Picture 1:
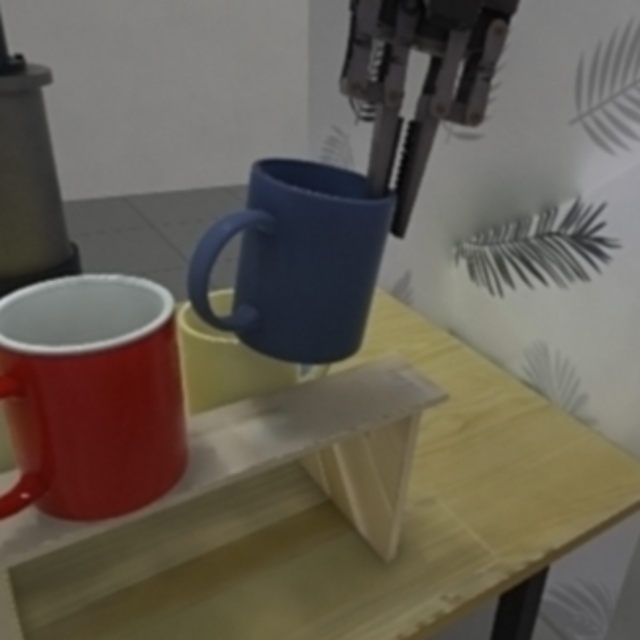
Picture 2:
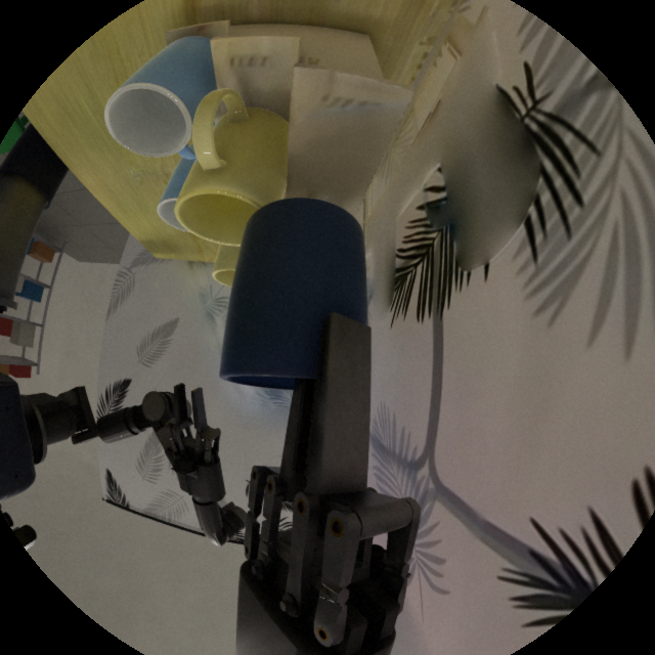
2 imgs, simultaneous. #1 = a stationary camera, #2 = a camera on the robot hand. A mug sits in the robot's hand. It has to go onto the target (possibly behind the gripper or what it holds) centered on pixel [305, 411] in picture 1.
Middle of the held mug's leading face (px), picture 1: (297, 333)
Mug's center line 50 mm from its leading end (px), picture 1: (311, 257)
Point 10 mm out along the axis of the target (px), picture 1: (305, 398)
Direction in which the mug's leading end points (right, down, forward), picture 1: [-0.23, 0.89, 0.40]
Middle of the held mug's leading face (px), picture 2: (304, 237)
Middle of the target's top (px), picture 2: (327, 183)
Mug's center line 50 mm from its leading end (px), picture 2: (298, 305)
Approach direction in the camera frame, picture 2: [0.11, -0.98, 0.17]
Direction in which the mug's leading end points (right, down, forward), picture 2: [0.03, -0.95, 0.31]
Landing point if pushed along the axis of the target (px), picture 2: (313, 181)
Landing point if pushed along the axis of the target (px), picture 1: (297, 403)

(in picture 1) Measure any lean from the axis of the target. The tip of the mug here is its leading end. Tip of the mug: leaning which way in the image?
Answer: Left

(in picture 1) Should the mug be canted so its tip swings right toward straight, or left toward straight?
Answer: Right

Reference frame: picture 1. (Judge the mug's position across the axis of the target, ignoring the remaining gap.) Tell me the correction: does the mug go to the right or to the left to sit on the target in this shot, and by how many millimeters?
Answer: To the right, 5.2 millimeters

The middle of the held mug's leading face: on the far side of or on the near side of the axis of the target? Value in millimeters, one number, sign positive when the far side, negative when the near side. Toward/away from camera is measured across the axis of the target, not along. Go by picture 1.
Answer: +9.0

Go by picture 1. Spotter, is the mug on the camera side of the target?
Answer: No

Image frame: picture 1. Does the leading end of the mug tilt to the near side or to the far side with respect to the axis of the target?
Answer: Near side

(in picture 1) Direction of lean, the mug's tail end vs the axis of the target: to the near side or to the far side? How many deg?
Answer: Far side, 2°
